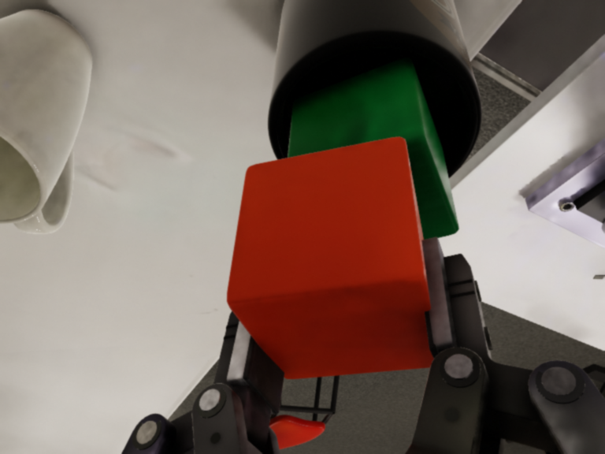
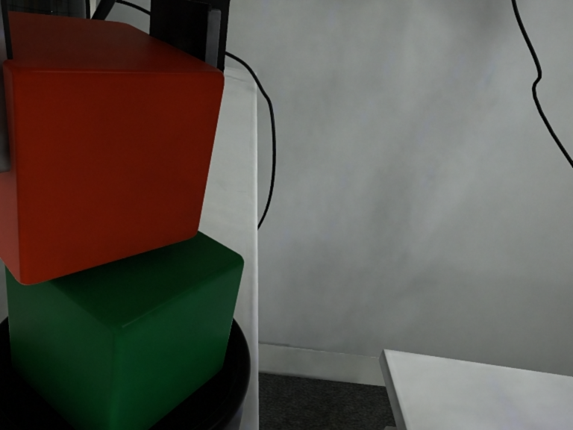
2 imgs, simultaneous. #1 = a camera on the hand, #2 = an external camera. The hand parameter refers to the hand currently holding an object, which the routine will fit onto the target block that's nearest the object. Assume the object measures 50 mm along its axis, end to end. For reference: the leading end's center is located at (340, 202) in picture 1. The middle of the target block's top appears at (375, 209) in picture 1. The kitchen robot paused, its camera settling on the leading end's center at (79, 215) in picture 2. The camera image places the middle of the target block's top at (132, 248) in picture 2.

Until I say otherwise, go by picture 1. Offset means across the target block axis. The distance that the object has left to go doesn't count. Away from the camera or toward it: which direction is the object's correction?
Away from the camera.

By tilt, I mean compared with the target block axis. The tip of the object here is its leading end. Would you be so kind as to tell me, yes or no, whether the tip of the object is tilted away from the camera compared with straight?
No

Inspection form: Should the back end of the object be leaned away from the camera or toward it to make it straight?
The back end should be leaned 2° toward the camera.

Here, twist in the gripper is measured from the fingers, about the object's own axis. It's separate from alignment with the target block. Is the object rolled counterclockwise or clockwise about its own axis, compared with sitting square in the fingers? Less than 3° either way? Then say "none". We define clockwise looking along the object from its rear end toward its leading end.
Clockwise

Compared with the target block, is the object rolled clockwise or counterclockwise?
Clockwise

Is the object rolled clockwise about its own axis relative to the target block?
Yes

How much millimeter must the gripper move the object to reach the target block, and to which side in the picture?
12 mm to the right

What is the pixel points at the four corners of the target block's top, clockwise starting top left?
(283, 182), (425, 137), (461, 234), (338, 264)

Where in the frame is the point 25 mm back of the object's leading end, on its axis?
(341, 263)

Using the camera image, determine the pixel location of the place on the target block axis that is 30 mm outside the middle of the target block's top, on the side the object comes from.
(379, 277)

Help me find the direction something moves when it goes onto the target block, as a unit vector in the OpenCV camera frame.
[0.05, -0.74, 0.67]

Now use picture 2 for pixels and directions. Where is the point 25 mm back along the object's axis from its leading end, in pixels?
(81, 135)

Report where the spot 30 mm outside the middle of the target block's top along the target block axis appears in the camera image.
(139, 154)

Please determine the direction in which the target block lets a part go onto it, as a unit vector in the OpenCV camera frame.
[-0.21, 0.87, 0.45]

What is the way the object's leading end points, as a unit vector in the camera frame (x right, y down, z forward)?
[-0.23, 0.85, 0.47]

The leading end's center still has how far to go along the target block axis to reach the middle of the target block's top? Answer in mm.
7 mm

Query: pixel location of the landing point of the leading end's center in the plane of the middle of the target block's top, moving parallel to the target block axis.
(79, 235)

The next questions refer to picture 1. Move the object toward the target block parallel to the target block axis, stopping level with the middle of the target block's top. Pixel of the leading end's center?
(340, 188)

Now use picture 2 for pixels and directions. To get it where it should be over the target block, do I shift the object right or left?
right

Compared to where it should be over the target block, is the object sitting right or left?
left
